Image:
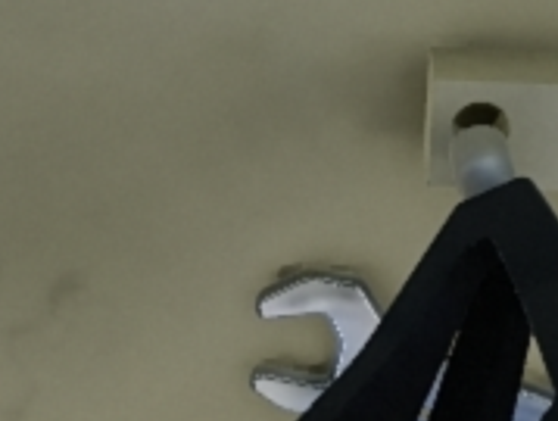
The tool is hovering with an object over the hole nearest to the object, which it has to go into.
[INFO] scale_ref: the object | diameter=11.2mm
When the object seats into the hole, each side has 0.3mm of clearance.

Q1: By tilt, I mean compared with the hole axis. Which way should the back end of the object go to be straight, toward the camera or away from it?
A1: Toward the camera, by 20°.
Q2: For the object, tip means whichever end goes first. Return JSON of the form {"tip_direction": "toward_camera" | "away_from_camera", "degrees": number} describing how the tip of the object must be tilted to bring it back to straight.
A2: {"tip_direction": "away_from_camera", "degrees": 20}
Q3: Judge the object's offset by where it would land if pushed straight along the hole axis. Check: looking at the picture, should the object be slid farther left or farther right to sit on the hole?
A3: Farther right
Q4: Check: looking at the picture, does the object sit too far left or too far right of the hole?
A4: Too far left
